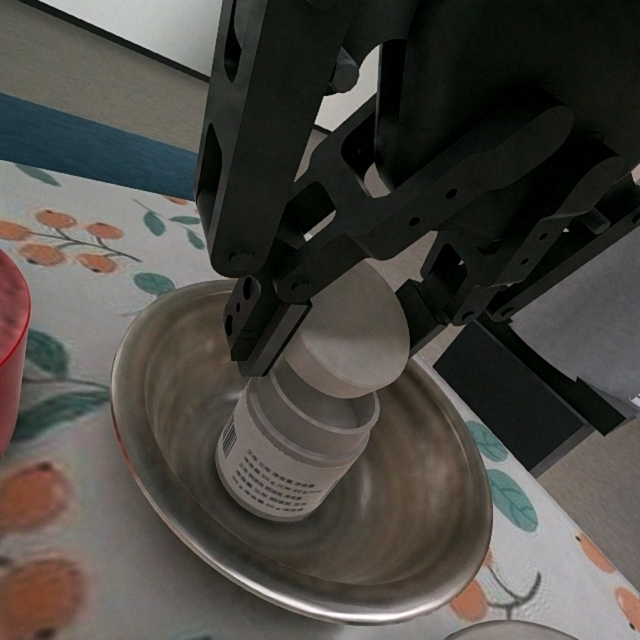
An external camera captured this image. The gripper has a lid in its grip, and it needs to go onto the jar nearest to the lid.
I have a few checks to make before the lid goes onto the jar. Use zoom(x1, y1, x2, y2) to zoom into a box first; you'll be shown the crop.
zoom(170, 200, 440, 470)
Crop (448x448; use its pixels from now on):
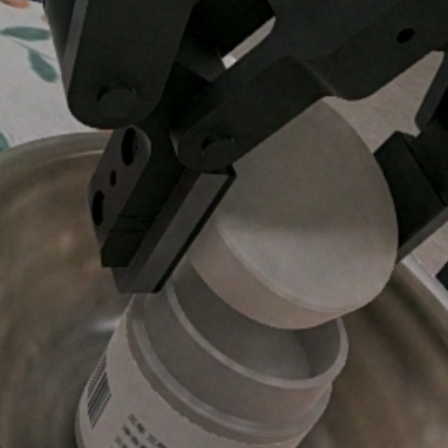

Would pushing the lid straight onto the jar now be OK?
Not yet. Tilt the lid's tail end 18 deg to the left and 18 deg further from the camera, pivoting on its bottom. Move the lid 8.2 mm to the right and 9.2 mm nearer to the camera. Then slide it straight on.
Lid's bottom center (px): [271, 211]
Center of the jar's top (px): [259, 303]
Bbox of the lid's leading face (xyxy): [165, 106, 360, 329]
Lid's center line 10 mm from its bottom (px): [300, 191]
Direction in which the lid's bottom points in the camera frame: [-0.57, 0.41, 0.71]
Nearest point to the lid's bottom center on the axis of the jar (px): [293, 251]
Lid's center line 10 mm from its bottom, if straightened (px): [293, 174]
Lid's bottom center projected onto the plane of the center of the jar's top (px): [240, 261]
